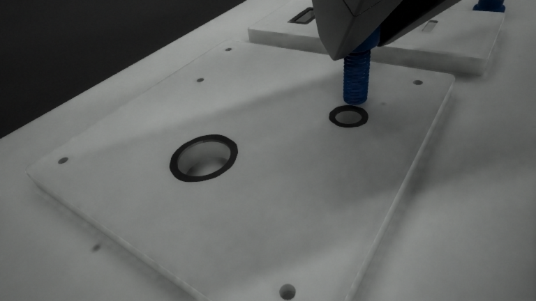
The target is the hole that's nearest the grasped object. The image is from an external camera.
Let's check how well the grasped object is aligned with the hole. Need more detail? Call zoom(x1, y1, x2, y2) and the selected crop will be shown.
zoom(300, 30, 420, 150)
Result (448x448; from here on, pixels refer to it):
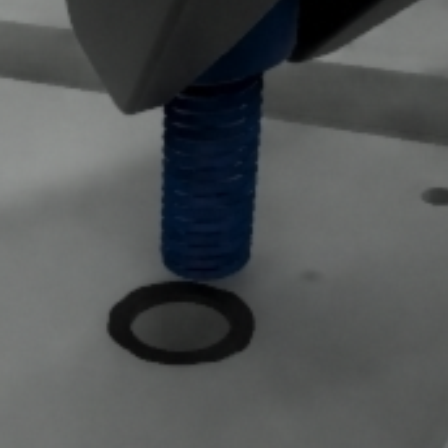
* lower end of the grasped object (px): [204, 256]
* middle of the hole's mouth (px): [180, 321]
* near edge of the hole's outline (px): [178, 351]
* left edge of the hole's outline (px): [129, 321]
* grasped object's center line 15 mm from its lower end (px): [211, 108]
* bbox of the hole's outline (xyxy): [129, 293, 231, 351]

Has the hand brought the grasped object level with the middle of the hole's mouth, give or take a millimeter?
yes
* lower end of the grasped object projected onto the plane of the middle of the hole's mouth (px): [204, 260]
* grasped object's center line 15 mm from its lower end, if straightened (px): [210, 108]

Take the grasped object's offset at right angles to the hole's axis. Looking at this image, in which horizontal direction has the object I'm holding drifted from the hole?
To the right.

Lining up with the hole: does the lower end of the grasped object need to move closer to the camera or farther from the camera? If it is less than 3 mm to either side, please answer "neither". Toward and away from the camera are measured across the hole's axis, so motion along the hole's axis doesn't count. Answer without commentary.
closer

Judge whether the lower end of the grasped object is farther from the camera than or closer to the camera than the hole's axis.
farther

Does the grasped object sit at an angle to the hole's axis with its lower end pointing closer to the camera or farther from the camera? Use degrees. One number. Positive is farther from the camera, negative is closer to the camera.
0
